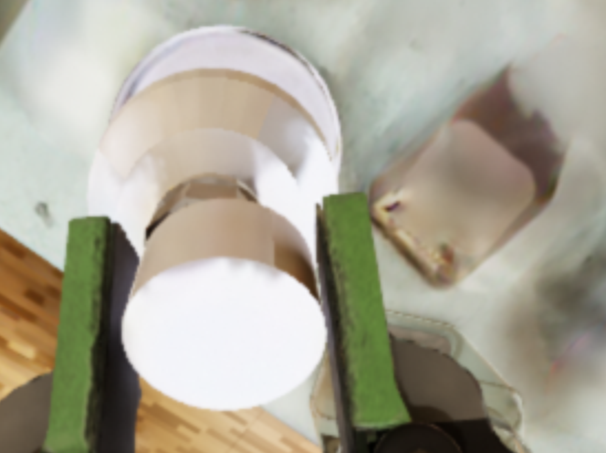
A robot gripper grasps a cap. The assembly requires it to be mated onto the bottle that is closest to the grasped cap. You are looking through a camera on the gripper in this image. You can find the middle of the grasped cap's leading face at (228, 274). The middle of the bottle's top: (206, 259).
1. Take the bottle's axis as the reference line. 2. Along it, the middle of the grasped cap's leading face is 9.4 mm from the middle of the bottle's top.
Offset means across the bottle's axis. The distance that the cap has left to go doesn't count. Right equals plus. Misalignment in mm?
4.6 mm
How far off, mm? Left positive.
-4.6 mm
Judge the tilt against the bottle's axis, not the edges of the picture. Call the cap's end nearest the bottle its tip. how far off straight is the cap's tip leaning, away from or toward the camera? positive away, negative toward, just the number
-16°
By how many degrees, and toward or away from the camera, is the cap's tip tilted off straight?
16 degrees, toward the camera.
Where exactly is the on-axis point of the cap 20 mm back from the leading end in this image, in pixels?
(224, 347)
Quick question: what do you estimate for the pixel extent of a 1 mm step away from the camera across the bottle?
4.5
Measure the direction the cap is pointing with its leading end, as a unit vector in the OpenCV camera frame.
[-0.03, -0.54, 0.84]
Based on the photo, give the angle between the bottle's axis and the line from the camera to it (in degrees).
19 degrees
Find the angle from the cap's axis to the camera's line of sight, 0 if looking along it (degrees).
36 degrees
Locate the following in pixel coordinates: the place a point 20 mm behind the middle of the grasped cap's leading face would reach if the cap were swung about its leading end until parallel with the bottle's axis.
(226, 319)
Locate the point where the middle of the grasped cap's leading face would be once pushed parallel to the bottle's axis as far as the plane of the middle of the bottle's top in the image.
(228, 258)
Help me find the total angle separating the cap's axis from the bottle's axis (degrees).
16 degrees
